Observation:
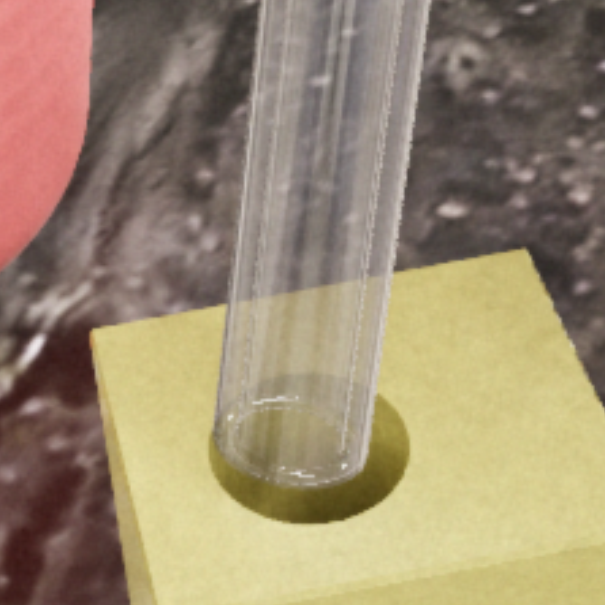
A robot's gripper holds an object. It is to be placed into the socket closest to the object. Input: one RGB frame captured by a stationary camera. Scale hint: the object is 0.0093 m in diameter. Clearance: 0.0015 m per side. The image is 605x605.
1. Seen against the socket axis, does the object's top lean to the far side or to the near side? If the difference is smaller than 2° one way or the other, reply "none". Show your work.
If it were straight, the object would be seen about 42° from end-on
It's seen about 56° from end-on
Its top leans 56 - 42 = 14° to the far side, so its lower end points to the near side
Final answer: far side

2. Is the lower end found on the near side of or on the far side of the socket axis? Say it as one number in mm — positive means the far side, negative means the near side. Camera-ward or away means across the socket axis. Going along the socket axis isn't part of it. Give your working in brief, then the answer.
Lower end at [289, 443], socket at [308, 446]
Gap along the axis ≈ 1.5 mm
Pushed straight in, it lands at [291, 460]
Its miss has a component of 13.1 px to the near side
Scale that way ≈ 12.54 px/mm
Offset = 13.1 / 12.54 = 1.0 mm
Final answer: -1.0

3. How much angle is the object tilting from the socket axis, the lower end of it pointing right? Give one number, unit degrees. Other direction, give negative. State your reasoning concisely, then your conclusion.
Lower end at [289, 443]
20 mm back along its center line: [326, 148]
If it were straight, that would be at [267, 194]
The difference has a component of 63.4 px right
At about 17.9 px/mm, that's 63.4 / 17.9 = 3.5 mm
Its top leans asin(3.5 / 20) = 10° that way, so its lower end points left
Final answer: -10

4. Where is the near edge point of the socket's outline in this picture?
[315, 524]

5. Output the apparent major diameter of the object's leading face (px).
156

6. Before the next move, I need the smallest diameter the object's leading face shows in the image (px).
87

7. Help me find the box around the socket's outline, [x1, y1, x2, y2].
[208, 373, 409, 524]

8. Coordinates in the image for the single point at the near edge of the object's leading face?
[296, 489]

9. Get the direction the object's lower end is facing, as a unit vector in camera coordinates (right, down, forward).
[-0.05, 0.93, 0.36]
